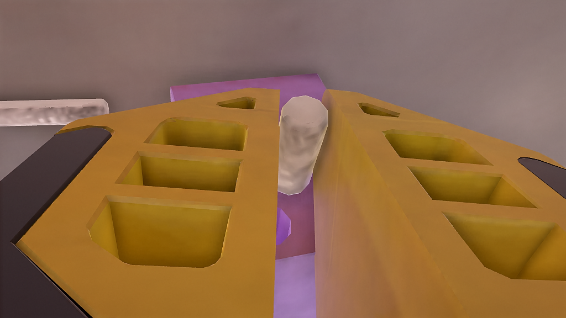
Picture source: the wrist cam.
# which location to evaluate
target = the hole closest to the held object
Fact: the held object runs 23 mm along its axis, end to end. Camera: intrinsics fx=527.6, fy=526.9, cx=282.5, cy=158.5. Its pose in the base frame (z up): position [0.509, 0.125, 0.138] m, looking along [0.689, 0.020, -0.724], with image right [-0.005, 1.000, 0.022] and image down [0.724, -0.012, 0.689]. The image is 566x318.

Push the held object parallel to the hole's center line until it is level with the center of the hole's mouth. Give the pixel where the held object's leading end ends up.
x=279, y=235

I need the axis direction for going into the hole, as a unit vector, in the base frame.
[0.99, -0.10, 0.00]

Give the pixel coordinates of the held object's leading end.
x=288, y=180

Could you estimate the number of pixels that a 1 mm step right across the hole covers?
4.5

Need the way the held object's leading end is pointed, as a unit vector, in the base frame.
[0.96, -0.10, -0.26]

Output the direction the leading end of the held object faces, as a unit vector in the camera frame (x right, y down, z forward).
[-0.11, 0.51, 0.85]

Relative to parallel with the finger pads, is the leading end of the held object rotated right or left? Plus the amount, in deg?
0 degrees

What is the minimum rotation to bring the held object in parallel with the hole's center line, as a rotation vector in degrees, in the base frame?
[-2, -15, 0]

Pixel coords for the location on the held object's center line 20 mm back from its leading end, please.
x=303, y=121

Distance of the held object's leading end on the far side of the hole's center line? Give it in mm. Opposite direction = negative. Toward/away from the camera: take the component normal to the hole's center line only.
-2.6

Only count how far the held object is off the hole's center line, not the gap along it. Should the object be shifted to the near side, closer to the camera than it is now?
No

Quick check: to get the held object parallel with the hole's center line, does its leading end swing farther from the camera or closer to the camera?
closer

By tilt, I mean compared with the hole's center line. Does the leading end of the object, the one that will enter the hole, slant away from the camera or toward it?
away

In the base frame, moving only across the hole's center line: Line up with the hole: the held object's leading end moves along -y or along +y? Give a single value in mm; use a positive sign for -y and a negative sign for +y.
3.4

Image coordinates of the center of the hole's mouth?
x=264, y=224

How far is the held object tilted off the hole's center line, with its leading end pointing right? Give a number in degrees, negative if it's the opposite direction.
-2

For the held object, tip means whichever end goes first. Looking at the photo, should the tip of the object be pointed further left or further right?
It should be pointed further right.

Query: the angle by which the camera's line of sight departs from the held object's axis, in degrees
30 degrees
